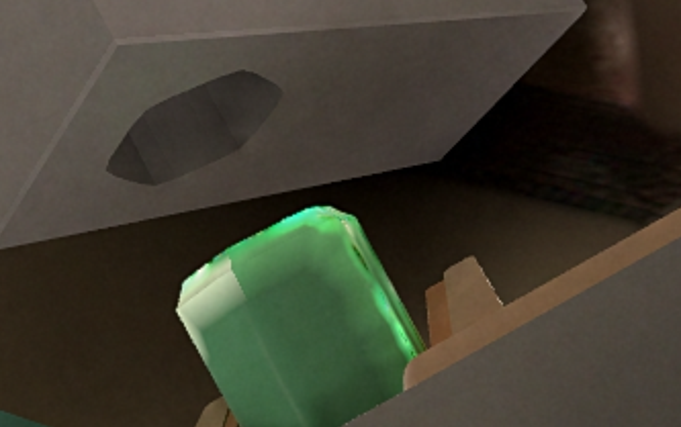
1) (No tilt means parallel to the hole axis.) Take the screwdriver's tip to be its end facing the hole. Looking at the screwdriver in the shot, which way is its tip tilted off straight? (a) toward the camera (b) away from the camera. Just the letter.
a
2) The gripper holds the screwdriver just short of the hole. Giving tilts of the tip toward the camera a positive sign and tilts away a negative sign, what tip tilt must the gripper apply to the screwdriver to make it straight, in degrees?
-11°
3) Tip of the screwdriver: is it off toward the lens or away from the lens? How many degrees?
Toward the lens, 11°
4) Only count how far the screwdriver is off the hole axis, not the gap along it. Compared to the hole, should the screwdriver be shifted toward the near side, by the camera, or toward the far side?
Toward the far side, 4.2 mm.
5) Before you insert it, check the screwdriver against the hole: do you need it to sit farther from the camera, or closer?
Farther
